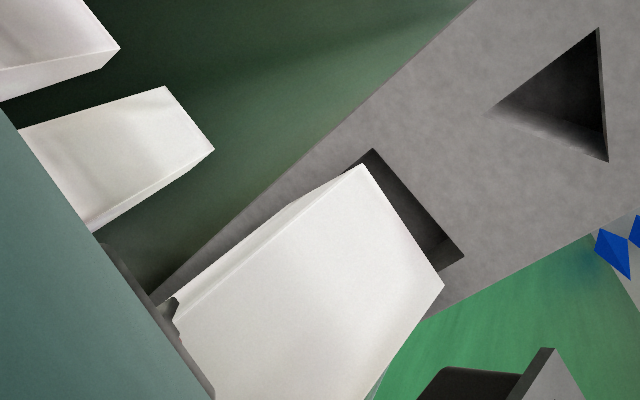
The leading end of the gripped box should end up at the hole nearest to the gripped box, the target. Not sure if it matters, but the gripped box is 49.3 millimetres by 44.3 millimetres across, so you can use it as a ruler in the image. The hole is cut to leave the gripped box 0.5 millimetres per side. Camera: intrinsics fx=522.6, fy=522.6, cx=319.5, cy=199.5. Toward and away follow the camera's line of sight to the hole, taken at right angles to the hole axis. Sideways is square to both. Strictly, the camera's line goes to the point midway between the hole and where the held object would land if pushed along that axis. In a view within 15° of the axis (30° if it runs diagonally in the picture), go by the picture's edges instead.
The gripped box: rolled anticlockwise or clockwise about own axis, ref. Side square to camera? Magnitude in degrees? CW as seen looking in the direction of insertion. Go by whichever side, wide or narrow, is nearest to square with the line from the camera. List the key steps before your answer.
Across its leading end, its midline runs from (321, 185) to (398, 297)
Square to the camera, that would run from (311, 194) to (410, 291)
So it's rolled about 17° clockwise
Final answer: clockwise, 17 deg

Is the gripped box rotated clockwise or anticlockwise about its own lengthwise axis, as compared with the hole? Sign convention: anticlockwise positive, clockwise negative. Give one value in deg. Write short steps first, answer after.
Across its leading end, its midline runs from (321, 185) to (398, 297)
Matched to the hole, that would run from (316, 188) to (403, 295)
So it's rolled about 7° clockwise
Final answer: -7

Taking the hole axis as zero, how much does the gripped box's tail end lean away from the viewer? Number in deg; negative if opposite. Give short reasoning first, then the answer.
If it were straight, the gripped box would be seen about 34° from end-on
It's seen about 48° from end-on
Its tail end leans 48 - 34 = 14° away from the viewer, so its leading end points toward the viewer
Final answer: 14

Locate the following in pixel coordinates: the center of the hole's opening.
(373, 233)

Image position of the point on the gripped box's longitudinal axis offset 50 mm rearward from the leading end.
(271, 333)

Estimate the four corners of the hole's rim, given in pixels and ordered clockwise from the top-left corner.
(292, 213), (372, 147), (465, 256), (374, 309)

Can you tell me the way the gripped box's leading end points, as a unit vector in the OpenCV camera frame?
[0.58, -0.48, 0.66]
